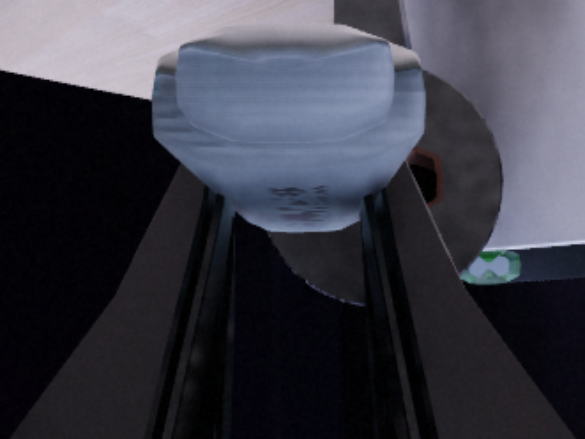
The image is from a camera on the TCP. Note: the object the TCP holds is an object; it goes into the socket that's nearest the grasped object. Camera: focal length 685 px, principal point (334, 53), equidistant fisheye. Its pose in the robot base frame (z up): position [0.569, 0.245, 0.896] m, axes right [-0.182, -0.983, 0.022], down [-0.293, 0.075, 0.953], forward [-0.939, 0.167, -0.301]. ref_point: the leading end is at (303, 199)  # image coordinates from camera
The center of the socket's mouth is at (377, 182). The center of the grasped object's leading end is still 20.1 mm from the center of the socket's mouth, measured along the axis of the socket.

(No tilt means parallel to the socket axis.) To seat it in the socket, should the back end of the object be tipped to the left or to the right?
left

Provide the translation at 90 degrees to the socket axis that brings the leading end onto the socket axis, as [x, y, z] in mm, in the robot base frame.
[0.0, -12.4, -5.2]

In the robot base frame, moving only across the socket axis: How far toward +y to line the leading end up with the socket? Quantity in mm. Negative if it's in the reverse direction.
-12.4

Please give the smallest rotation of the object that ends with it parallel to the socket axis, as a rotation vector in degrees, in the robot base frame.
[0, -2, 12]

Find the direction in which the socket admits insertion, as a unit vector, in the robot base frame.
[-1.00, 0.00, 0.00]

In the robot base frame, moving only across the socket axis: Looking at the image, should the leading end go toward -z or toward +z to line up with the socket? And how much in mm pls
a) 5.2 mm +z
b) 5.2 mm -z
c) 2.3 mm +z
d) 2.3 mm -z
b

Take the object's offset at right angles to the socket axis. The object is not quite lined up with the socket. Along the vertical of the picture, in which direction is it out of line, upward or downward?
Downward

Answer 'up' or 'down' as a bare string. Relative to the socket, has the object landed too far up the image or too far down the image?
down

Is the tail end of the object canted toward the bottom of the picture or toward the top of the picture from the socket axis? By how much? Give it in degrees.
Up, 2°

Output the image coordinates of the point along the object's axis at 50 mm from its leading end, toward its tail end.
(296, 148)

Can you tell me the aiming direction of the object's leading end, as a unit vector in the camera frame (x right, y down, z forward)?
[-0.02, 0.34, 0.94]

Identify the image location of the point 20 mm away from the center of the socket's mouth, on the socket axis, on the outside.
(365, 170)

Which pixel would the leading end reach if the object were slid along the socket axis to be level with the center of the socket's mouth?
(323, 207)
